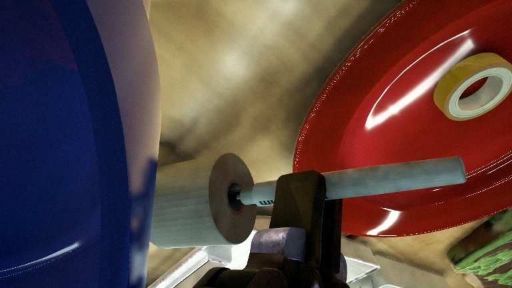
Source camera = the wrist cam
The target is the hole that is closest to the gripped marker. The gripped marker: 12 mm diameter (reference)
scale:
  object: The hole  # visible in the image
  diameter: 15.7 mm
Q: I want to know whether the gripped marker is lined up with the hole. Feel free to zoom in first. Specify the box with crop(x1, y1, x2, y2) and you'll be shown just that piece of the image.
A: crop(190, 140, 300, 250)
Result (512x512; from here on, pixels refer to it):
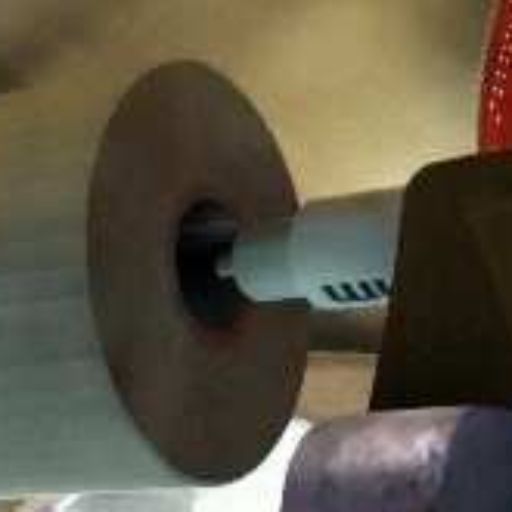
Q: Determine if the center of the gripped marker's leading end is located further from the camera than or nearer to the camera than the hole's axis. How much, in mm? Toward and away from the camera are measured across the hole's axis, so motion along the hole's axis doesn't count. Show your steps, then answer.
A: Leading end at (217, 266), hole at (212, 264)
Gap along the axis ≈ 1.2 mm
Pushed straight in, it lands at (208, 267)
Its miss has a component of 4.6 px nearer to the camera
Scale that way ≈ 4.53 px/mm
Offset = 4.6 / 4.53 = 1.0 mm
Final answer: 1.0 mm nearer
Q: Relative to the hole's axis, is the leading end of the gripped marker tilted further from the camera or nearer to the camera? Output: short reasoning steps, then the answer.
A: Leading end at (217, 266)
20 mm back along its center line: (349, 250)
If it were straight, that would be at (371, 245)
The difference has a component of 18.3 px nearer to the camera
At about 4.01 px/mm, that's 18.3 / 4.01 = 4.6 mm
Its back end leans asin(4.6 / 20) = 13° that way, so its leading end points further from the camera
Final answer: further
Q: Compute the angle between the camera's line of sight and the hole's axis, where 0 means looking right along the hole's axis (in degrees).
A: 58
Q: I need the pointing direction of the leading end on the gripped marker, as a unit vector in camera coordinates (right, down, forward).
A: [-0.75, 0.20, 0.63]
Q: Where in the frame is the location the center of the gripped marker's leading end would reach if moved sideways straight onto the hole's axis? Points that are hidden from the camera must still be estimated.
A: (221, 263)
